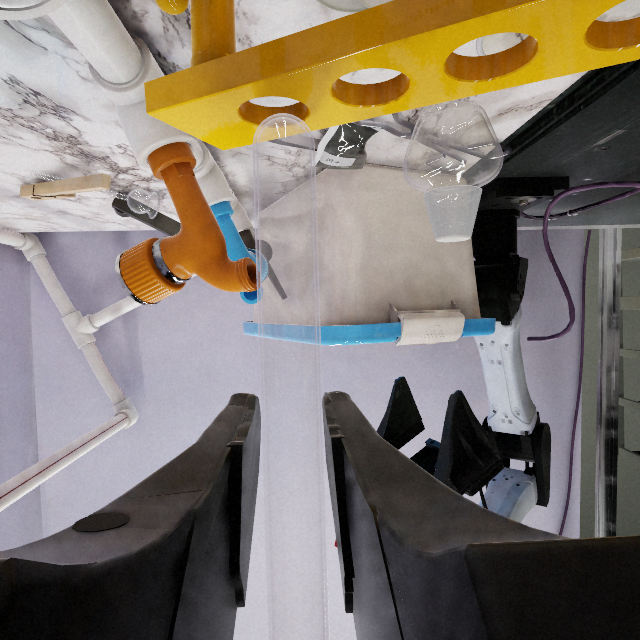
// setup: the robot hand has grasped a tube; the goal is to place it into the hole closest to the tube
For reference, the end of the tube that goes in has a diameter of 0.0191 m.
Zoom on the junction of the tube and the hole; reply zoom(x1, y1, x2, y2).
zoom(160, 0, 450, 290)
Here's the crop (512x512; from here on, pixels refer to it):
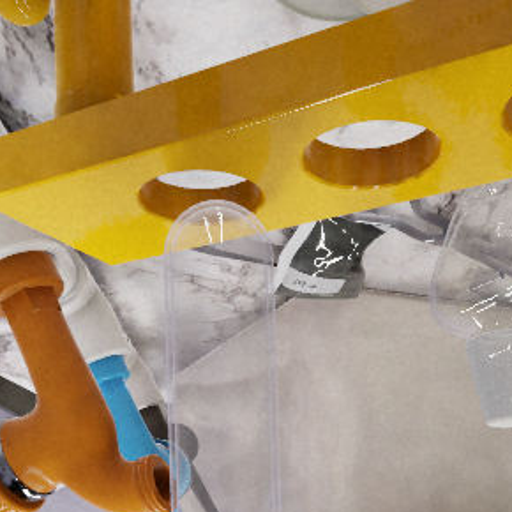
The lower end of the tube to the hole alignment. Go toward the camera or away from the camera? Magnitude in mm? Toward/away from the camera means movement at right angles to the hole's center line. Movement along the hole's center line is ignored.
0.0 mm
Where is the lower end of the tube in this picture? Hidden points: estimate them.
(217, 205)
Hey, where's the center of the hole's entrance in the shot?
(201, 200)
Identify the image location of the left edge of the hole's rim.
(138, 199)
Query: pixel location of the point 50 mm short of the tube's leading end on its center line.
(225, 485)
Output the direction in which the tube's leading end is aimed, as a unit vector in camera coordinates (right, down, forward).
[-0.03, -1.00, -0.01]
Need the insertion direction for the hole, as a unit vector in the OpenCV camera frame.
[-0.03, -1.00, -0.02]
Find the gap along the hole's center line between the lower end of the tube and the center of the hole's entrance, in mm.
0.9 mm
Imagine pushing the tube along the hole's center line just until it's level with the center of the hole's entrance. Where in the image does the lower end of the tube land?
(216, 200)
